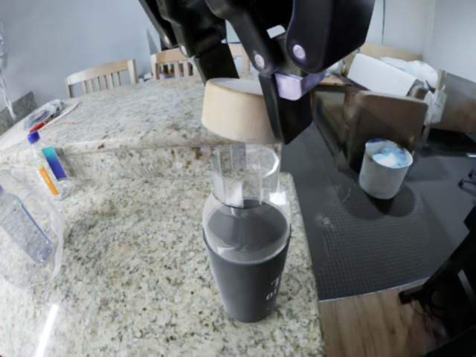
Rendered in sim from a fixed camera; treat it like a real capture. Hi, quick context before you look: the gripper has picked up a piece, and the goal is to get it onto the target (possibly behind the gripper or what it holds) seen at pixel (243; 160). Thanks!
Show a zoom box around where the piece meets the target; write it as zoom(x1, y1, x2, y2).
zoom(140, 30, 320, 210)
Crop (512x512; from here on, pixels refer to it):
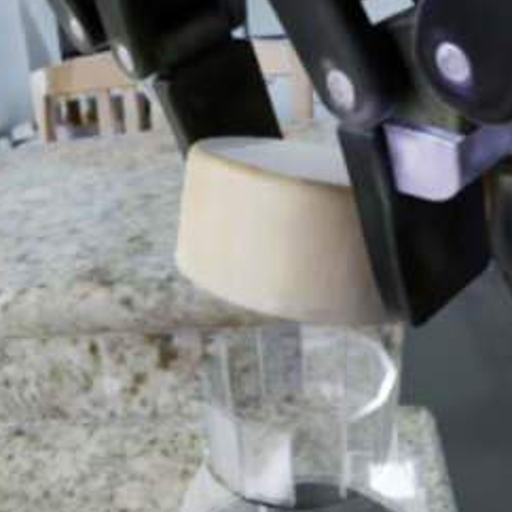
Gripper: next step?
Swing the piece's top 12° to the left and 7° nearer to the camera, pivoting on its lower end. Move the piece 2.1 mm to the left and 1.9 mm further from the camera. Then slide it straight on.
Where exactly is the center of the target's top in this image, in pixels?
[296, 370]
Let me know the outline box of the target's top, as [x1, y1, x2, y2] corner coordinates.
[198, 321, 394, 433]
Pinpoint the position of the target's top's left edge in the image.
[197, 375]
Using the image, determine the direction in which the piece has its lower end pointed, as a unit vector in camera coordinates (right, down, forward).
[-0.16, 0.84, 0.52]
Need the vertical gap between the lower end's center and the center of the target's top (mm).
23.8
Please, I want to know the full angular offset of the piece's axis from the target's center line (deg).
14
